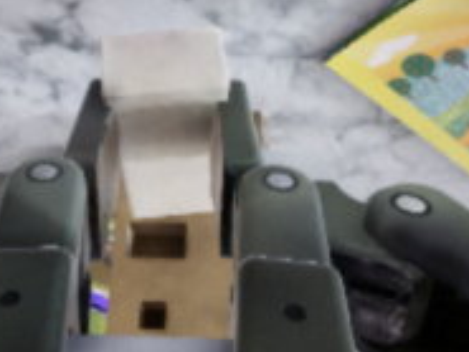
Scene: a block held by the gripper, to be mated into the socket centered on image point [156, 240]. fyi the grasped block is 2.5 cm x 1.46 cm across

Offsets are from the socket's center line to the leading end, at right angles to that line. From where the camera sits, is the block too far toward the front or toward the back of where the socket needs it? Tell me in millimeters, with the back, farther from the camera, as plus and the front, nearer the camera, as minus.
-10.0 mm
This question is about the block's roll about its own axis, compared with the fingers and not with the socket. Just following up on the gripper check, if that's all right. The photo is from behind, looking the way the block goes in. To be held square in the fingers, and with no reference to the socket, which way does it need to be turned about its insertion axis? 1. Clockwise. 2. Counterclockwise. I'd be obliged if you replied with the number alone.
1
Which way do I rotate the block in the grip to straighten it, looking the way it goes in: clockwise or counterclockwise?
clockwise
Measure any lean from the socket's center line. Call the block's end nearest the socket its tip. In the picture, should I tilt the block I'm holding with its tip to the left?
No
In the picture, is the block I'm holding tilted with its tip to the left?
Yes
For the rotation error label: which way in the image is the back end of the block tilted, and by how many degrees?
Right, 2°
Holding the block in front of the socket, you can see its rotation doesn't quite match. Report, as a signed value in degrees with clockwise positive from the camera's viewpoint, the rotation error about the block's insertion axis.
-8 degrees
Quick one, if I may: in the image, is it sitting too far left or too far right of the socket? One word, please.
right
